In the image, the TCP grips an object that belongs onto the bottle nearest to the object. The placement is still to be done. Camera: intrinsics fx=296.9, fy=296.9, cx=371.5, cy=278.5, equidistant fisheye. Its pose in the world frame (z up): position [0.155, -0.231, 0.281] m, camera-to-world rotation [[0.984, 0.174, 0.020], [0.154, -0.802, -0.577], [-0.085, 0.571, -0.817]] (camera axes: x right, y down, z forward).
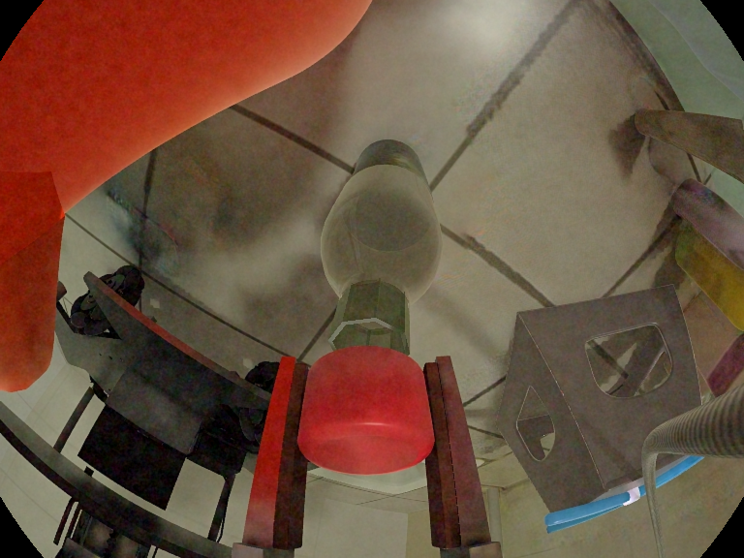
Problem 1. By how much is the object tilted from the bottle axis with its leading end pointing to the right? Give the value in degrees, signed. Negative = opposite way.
-6
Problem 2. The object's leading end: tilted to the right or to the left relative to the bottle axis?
left
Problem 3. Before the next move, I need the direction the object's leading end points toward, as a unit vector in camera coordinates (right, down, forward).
[-0.02, -0.55, 0.84]
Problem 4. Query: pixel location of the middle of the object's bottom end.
(365, 380)
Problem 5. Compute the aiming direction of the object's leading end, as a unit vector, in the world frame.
[-0.10, -0.05, -0.99]
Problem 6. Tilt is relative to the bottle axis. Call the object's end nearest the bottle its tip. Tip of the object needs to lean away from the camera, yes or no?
No
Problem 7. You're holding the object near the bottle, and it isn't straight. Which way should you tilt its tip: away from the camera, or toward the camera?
toward
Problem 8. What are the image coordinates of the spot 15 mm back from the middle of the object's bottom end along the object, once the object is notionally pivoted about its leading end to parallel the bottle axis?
(359, 428)
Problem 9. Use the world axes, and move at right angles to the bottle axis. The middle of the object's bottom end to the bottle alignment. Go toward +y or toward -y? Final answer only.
-y
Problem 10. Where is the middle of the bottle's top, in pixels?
(369, 347)
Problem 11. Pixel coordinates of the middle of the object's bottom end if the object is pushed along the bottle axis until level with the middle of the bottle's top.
(370, 341)
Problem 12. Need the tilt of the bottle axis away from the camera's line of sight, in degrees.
48
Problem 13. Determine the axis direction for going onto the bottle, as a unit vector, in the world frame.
[0.00, 0.00, -1.00]
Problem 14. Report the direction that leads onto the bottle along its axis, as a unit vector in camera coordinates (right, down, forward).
[0.08, -0.57, 0.82]
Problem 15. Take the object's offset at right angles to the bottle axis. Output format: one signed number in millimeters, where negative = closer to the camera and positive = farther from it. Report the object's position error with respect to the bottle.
-3
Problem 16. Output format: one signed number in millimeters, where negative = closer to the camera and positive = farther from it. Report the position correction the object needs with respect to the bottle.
3
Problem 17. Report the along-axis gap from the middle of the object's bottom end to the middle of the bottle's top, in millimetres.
15
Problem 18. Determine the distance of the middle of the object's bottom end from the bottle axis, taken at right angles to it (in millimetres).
3
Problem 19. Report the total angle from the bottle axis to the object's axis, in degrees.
6
